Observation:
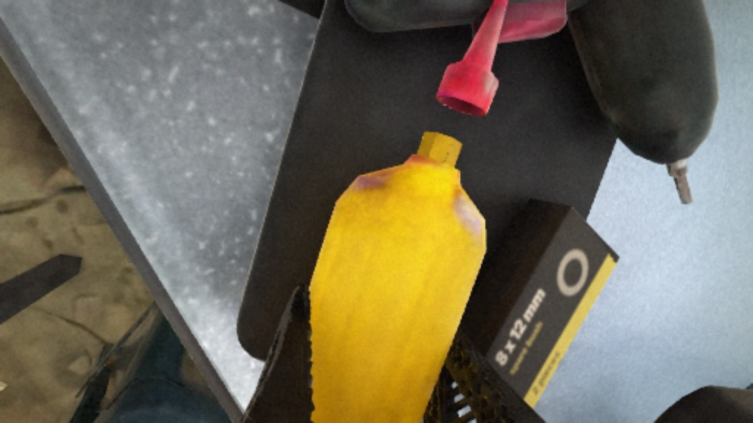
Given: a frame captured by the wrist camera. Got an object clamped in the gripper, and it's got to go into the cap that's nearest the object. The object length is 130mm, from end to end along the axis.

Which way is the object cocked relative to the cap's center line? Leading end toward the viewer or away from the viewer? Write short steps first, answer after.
Leading end at [442, 139]
50 mm back along its center line: [397, 266]
If it were straight, that would be at [392, 260]
The difference has a component of 4.2 px toward the viewer
At about 0.72 px/mm, that's 4.2 / 0.72 = 5.8 mm
Its back end leans asin(5.8 / 50) = 7° that way, so its leading end points away from the viewer
=> away

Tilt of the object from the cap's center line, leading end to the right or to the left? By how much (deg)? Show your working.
Leading end at [442, 139]
50 mm back along its center line: [397, 266]
If it were straight, that would be at [392, 260]
The difference has a component of 6.8 px to the right
At about 2.62 px/mm, that's 6.8 / 2.62 = 2.6 mm
Its back end leans asin(2.6 / 50) = 3° that way, so its leading end points to the left
=> left, 3°

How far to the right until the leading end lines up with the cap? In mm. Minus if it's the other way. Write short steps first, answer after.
Leading end at [442, 139], cap at [461, 105]
Gap along the axis ≈ 14.0 mm
Pushed straight in, it lands at [457, 103]
Its miss has a component of 4.3 px to the left
Scale that way ≈ 2.75 px/mm
Offset = 4.3 / 2.75 = 1.6 mm
=> 1.6
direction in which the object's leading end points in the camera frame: [0.33, -0.94, -0.03]
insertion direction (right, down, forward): [0.36, -0.92, -0.15]
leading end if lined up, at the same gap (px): [446, 141]
